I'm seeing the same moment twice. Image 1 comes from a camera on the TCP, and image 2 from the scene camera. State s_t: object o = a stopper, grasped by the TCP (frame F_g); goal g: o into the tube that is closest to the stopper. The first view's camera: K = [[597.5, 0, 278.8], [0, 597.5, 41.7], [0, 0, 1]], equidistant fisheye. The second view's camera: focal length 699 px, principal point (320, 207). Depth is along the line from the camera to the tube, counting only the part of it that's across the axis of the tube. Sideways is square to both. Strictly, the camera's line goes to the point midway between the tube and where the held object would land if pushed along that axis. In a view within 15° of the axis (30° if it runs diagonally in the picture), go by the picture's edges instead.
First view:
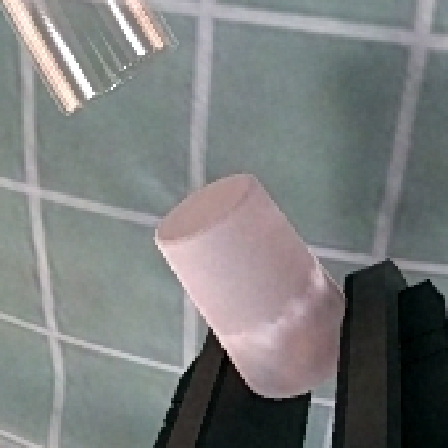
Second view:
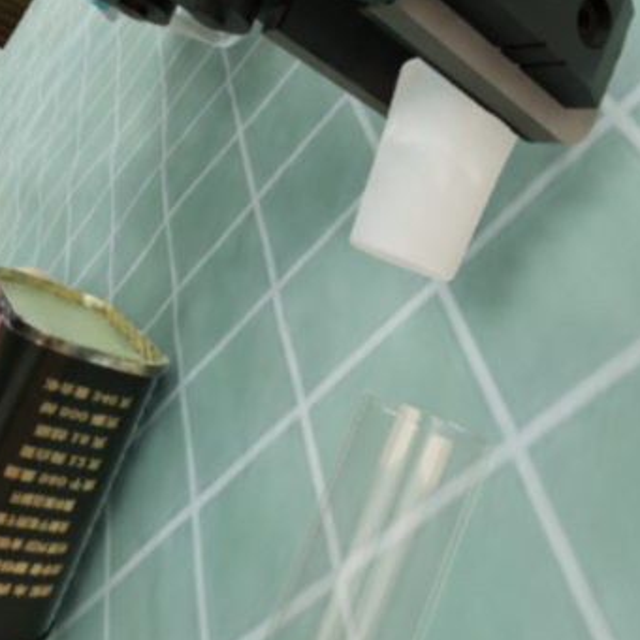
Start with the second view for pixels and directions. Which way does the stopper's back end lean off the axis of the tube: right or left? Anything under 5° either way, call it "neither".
neither
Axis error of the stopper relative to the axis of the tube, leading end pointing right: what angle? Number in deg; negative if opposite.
+1
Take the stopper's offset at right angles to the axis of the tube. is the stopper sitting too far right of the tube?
no
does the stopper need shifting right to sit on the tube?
yes
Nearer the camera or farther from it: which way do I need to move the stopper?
Farther from it.
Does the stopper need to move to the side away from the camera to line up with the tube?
Yes
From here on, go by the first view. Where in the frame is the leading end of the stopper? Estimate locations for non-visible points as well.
(202, 205)
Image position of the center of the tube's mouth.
(120, 79)
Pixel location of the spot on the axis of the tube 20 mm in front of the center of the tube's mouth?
(191, 191)
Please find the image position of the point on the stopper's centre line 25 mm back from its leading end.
(295, 336)
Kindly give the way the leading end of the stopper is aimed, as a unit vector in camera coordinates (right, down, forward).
[-0.50, -0.86, -0.15]
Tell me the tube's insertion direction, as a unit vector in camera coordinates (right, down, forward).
[-0.49, -0.86, -0.16]
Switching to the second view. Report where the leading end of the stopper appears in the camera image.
(399, 262)
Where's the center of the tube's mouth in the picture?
(428, 417)
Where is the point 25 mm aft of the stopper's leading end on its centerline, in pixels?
(458, 105)
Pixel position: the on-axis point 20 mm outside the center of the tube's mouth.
(478, 286)
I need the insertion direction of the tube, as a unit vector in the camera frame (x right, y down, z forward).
[-0.38, 0.92, -0.10]
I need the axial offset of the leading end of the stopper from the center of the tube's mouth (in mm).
18.7 mm
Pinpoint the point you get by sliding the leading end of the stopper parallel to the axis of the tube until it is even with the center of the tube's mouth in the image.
(349, 384)
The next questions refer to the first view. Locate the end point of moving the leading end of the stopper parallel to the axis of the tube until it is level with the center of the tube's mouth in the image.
(126, 85)
